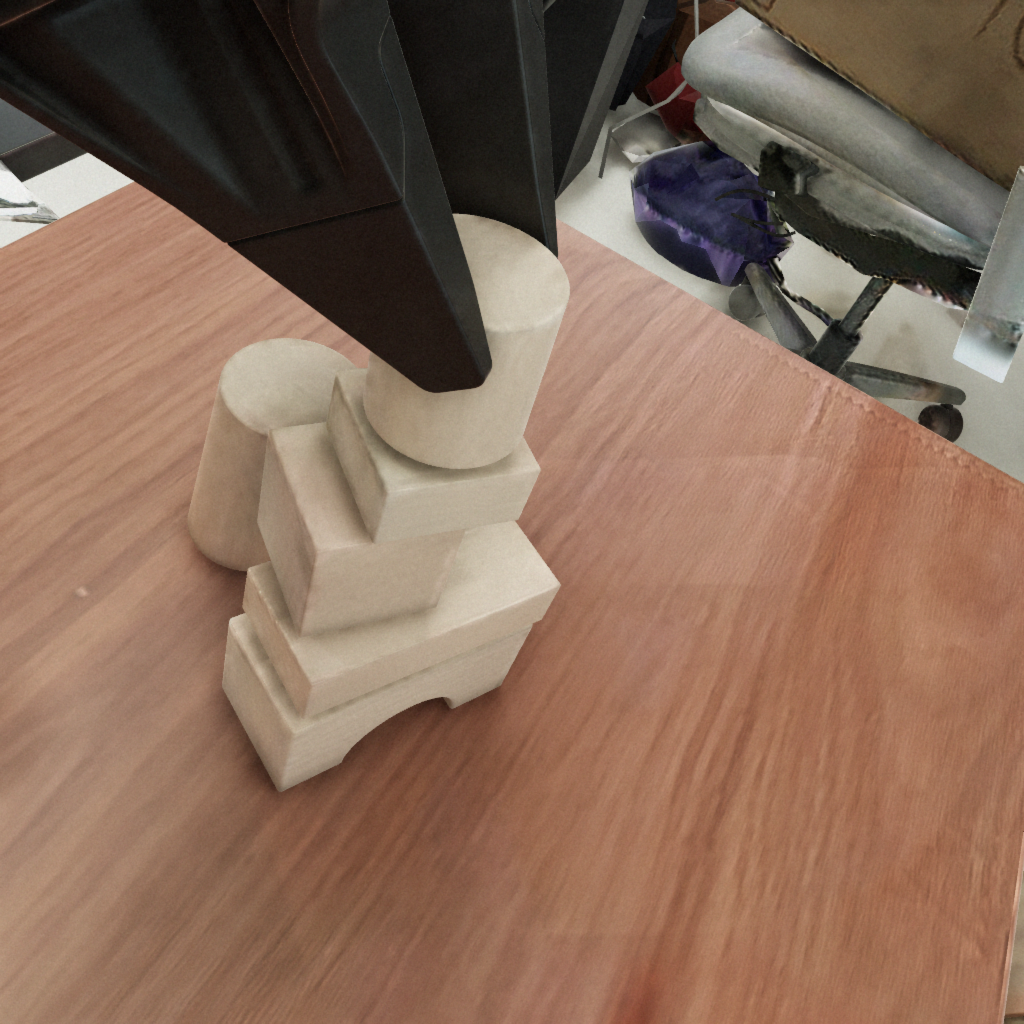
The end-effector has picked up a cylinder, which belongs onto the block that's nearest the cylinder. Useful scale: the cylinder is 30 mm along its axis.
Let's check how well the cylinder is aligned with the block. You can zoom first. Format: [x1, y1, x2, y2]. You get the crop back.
[230, 170, 600, 540]
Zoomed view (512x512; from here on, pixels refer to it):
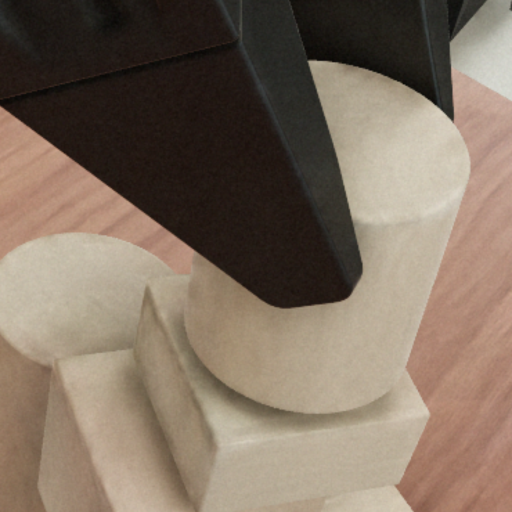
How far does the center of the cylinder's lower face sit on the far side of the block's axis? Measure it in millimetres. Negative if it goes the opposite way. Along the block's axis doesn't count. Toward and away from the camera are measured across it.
0
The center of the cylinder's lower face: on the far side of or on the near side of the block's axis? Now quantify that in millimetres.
0 mm
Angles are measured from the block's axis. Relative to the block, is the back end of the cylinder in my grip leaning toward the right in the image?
No
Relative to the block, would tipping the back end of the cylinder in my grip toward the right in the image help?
Yes
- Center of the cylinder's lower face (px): (297, 331)
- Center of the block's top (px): (288, 344)
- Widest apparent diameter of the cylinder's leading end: 228 px
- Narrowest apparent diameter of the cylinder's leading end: 155 px
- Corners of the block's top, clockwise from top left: (144, 274), (349, 258), (433, 415), (217, 445)
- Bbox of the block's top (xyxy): [144, 258, 433, 445]
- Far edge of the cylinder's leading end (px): (319, 261)
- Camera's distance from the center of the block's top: 17.5 cm
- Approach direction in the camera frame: [-0.27, 0.62, 0.73]
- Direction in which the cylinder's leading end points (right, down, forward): [-0.23, 0.64, 0.73]
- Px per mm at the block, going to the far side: 5.4
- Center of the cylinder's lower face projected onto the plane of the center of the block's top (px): (293, 344)
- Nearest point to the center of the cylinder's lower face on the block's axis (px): (292, 331)
